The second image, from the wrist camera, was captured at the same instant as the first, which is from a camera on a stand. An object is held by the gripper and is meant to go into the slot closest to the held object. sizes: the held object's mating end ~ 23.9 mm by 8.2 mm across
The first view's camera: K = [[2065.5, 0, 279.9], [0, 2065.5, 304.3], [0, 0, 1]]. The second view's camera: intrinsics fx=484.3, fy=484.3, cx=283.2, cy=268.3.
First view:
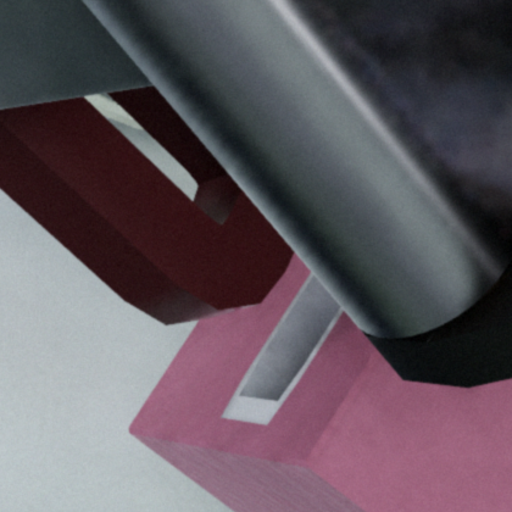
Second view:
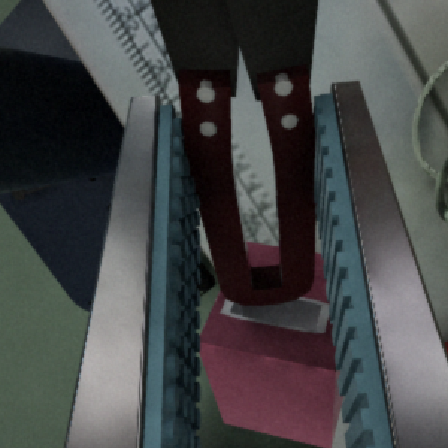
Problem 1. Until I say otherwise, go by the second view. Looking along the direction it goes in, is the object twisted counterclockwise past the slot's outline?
Yes.
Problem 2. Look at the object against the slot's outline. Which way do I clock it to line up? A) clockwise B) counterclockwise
A
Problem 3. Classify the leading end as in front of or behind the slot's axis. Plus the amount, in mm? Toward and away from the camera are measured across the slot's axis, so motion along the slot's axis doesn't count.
Behind, 0.3 mm
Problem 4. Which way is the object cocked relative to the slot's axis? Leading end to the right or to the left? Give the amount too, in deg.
0 degrees
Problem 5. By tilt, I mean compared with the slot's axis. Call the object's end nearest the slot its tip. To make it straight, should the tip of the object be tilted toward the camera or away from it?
The tip should be tilted 6° toward the camera.
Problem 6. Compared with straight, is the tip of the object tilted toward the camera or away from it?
The tip is tilted 6° away from the camera.
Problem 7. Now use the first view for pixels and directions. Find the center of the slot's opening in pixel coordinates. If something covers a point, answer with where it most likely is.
[327, 290]
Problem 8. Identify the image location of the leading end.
[267, 260]
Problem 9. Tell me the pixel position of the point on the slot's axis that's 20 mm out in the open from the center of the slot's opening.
[172, 163]
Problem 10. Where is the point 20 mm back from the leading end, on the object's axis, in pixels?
[123, 121]
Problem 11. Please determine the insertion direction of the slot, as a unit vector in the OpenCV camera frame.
[0.72, 0.58, 0.38]
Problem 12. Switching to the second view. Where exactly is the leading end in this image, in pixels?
[268, 293]
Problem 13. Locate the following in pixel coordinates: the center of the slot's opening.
[275, 308]
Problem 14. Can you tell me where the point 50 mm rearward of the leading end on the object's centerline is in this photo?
[252, 155]
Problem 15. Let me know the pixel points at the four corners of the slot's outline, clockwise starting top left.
[239, 288], [322, 303], [315, 330], [229, 313]
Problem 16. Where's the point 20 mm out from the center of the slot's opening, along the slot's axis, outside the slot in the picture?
[270, 262]
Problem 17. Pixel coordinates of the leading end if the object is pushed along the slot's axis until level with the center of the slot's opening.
[270, 308]
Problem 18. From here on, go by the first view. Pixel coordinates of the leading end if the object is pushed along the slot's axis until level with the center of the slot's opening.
[320, 303]
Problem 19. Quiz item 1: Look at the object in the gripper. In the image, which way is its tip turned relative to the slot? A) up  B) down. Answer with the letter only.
B
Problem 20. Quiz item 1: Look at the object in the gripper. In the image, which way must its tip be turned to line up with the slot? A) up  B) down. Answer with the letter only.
A
